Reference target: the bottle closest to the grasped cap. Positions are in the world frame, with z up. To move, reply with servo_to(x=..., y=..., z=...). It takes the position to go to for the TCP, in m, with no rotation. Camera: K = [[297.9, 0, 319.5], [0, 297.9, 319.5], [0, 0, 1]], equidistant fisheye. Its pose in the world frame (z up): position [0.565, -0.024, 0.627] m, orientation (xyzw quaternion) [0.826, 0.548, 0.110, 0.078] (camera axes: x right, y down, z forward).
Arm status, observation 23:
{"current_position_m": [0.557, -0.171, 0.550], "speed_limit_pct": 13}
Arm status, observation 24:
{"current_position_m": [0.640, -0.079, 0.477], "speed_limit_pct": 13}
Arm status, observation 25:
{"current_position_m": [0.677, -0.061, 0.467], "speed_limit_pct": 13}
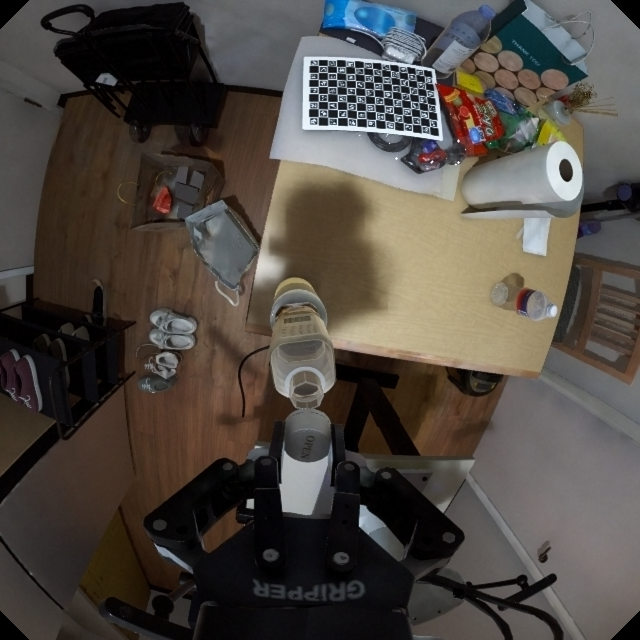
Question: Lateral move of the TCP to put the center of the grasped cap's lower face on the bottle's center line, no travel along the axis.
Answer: servo_to(x=0.671, y=-0.058, z=0.467)

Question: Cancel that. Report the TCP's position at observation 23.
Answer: [0.557, -0.171, 0.550]

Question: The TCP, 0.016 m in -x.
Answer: servo_to(x=0.661, y=-0.061, z=0.467)
